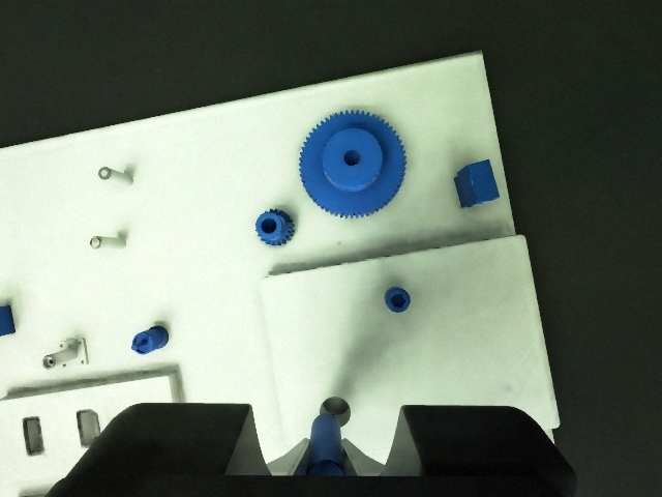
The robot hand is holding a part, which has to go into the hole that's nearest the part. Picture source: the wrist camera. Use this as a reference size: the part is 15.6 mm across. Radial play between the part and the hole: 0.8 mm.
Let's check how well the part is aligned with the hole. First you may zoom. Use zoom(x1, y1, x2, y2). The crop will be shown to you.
zoom(260, 347, 410, 497)
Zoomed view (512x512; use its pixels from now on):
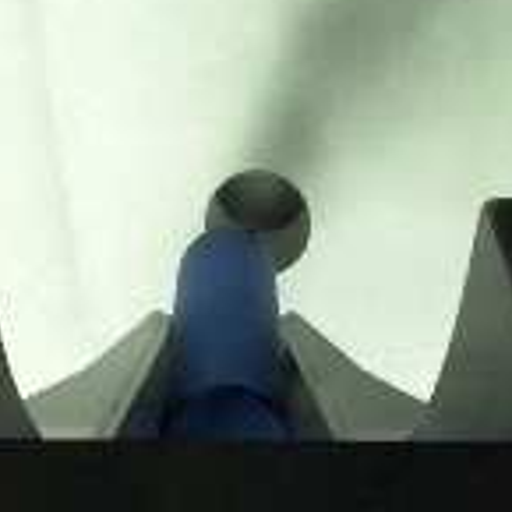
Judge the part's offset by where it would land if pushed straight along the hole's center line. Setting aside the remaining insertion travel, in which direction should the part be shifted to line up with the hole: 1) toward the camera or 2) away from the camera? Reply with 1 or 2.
1
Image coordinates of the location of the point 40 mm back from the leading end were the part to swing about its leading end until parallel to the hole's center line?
(199, 473)
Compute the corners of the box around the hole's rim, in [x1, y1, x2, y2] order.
[205, 170, 310, 276]
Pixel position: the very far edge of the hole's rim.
(251, 276)
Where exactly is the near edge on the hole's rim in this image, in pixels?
(264, 170)
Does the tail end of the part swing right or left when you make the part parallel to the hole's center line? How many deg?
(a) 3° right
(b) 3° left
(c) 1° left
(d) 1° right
b
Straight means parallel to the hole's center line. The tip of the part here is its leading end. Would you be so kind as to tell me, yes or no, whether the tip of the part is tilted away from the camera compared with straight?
Yes
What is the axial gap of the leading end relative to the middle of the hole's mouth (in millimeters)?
6.9 mm
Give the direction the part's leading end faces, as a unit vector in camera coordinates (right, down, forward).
[-0.01, 0.17, 0.99]
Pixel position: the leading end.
(226, 279)
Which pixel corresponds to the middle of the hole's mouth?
(257, 223)
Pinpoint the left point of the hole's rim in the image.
(205, 215)
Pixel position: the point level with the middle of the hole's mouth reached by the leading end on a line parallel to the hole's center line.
(229, 254)
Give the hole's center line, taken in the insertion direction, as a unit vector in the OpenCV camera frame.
[0.06, 0.02, 1.00]
